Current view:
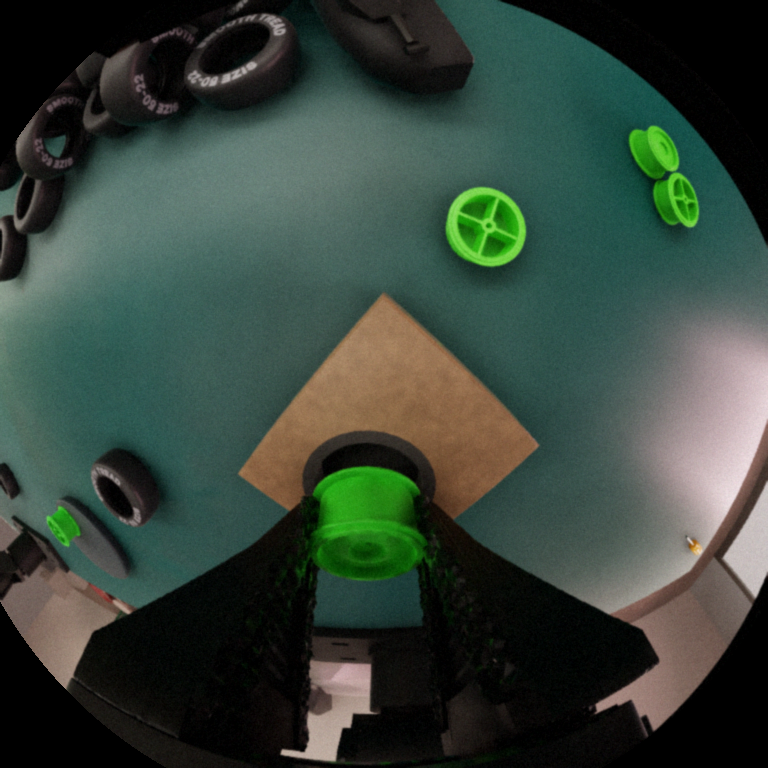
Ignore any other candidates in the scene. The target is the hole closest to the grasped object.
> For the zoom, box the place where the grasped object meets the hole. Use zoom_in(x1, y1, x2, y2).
zoom_in(250, 380, 450, 580)
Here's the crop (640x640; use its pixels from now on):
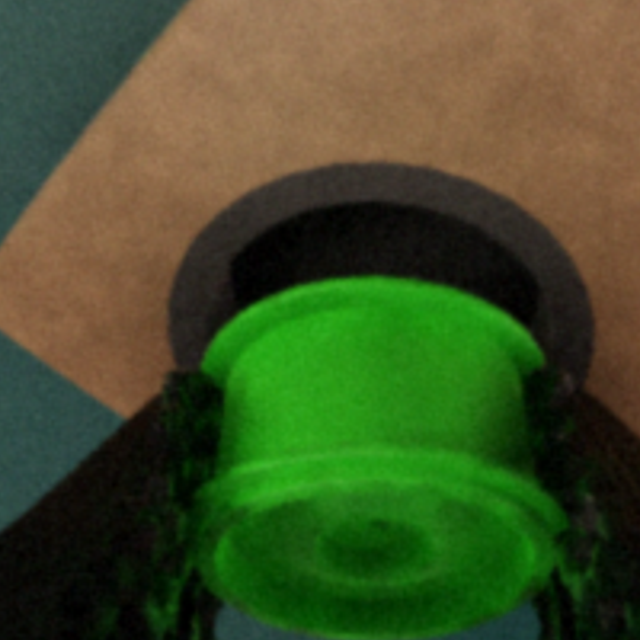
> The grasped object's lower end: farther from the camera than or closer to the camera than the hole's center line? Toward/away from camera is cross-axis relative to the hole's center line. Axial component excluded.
farther
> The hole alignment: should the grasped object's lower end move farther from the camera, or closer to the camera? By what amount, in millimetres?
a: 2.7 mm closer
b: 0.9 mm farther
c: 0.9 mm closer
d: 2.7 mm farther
c
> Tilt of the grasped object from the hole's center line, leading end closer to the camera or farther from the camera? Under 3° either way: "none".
closer
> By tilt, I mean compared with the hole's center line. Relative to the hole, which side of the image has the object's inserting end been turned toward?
Left
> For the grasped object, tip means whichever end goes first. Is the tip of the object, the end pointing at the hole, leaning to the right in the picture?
No
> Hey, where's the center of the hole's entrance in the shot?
(378, 350)
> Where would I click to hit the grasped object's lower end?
(373, 384)
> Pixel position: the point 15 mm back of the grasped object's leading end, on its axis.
(374, 510)
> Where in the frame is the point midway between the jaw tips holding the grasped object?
(375, 422)
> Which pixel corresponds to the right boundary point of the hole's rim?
(552, 362)
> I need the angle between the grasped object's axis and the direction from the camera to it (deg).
51.3
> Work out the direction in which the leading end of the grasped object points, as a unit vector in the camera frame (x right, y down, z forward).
[-0.05, -0.49, 0.87]
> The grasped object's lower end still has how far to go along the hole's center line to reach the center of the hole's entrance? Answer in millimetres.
4.5 mm
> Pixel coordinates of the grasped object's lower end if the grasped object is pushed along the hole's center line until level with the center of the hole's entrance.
(376, 357)
